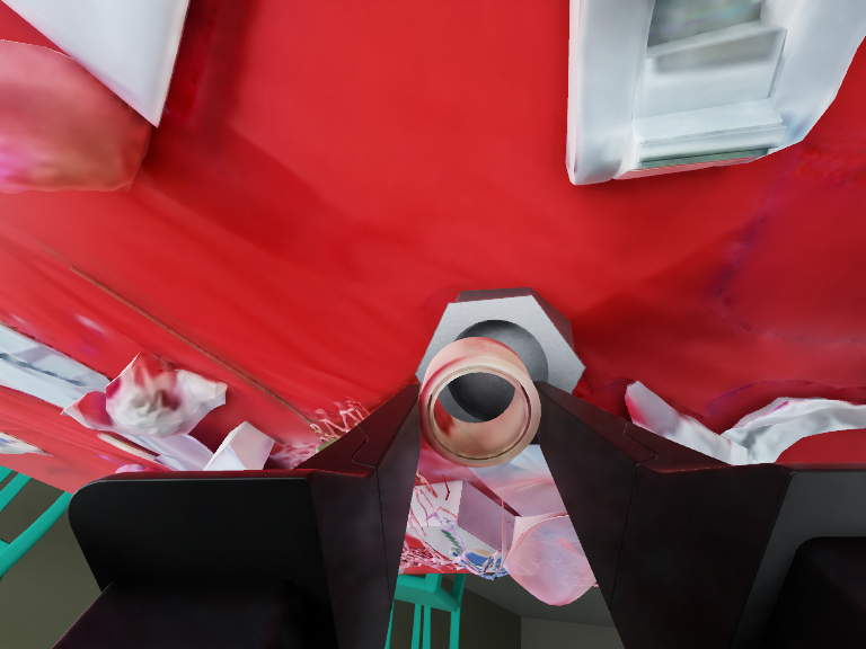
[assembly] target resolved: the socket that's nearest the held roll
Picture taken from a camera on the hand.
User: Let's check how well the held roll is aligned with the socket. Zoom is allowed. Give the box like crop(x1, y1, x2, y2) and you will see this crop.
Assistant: crop(380, 300, 600, 520)
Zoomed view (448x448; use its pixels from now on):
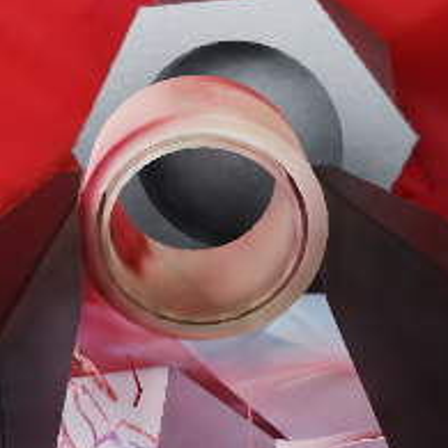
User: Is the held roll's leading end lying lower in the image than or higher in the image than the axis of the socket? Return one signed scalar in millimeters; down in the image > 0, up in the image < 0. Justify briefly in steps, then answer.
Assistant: Leading end at [195, 177], socket at [234, 145]
Gap along the axis ≈ 8.0 mm
Pushed straight in, it lands at [200, 169]
Its miss has a component of 25.8 px down in the image
Scale that way ≈ 5.55 px/mm
Offset = 25.8 / 5.55 = 4.6 mm
Final answer: 4.6
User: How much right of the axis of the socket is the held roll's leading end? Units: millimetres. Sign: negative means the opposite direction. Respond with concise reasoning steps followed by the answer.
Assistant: Leading end at [195, 177], socket at [234, 145]
Gap along the axis ≈ 8.0 mm
Pushed straight in, it lands at [200, 169]
Its miss has a component of 33.9 px left
Scale that way ≈ 5.63 px/mm
Offset = 33.9 / 5.63 = 6.0 mm
Final answer: -6.0
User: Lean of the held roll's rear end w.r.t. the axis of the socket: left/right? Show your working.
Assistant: Leading end at [195, 177]
10 mm back along its center line: [198, 206]
If it were straight, that would be at [187, 188]
The difference has a component of 10.6 px right
At about 6.48 px/mm, that's 10.6 / 6.48 = 1.6 mm
Its rear end leans asin(1.6 / 10) = 9° that way, so its leading end points left
Final answer: right
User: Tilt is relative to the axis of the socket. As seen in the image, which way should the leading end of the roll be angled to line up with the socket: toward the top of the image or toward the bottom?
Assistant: bottom
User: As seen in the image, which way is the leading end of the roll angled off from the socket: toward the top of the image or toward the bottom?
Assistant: top
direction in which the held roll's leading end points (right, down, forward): [0.07, -0.27, 0.96]
